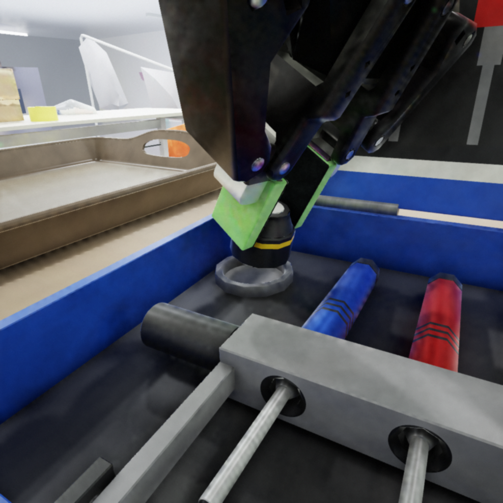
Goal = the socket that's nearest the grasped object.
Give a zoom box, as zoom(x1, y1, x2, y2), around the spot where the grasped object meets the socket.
zoom(200, 180, 350, 330)
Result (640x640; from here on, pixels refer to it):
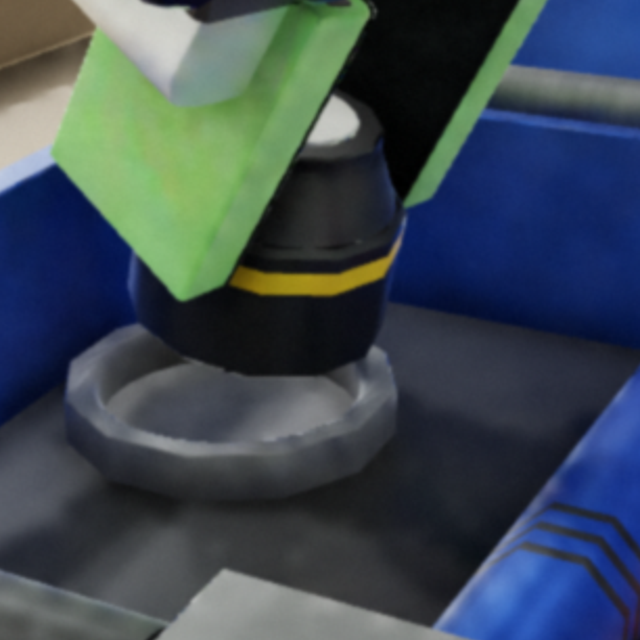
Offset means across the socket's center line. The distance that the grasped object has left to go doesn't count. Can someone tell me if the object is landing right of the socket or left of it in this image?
It's landing right of it.
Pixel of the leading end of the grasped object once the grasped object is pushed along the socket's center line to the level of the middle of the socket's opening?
(255, 386)
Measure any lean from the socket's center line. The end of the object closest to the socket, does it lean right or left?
It leans left.
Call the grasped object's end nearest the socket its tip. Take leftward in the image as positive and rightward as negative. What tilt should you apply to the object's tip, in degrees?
-9°
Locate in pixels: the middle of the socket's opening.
(229, 374)
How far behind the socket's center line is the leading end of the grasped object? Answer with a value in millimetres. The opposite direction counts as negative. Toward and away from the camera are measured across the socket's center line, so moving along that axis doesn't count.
-3.1
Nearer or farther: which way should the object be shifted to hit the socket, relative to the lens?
Farther
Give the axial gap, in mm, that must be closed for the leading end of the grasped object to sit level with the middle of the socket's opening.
9.6 mm
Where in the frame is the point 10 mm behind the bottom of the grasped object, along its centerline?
(267, 234)
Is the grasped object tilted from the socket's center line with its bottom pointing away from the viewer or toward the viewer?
away
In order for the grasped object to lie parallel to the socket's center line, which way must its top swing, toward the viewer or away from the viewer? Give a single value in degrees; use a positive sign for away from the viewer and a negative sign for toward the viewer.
8
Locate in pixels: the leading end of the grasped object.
(254, 310)
